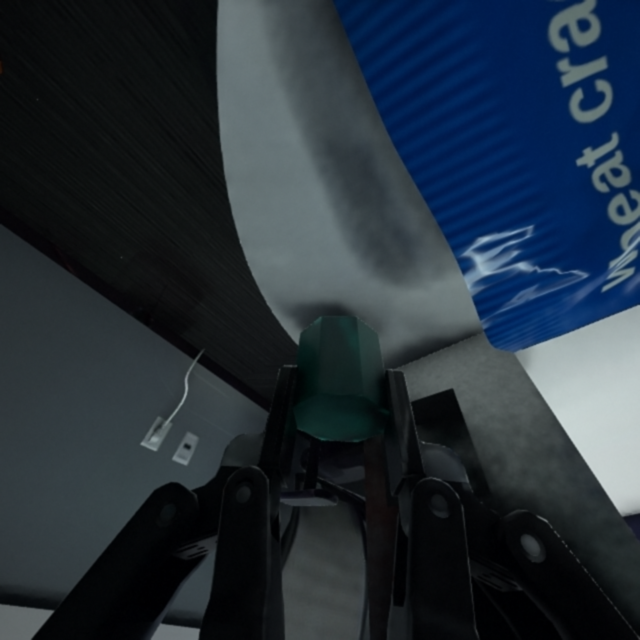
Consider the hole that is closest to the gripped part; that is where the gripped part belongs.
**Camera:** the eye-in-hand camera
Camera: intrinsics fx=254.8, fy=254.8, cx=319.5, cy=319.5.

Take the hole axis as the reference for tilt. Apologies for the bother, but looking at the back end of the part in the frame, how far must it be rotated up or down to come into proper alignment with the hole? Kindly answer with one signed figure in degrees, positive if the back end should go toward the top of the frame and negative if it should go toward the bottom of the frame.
+8°
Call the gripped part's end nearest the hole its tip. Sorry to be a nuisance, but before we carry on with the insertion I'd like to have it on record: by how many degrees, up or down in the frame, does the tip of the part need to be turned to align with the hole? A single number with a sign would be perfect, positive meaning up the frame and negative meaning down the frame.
-8°
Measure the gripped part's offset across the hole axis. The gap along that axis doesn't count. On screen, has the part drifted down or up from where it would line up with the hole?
Up
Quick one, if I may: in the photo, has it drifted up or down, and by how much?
Up, 1 mm
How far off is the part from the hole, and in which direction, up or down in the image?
1 mm up
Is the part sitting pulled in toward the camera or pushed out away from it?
Pushed out away from the camera, 19 mm.
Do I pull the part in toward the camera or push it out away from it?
Pull it in toward the camera, 19 mm.
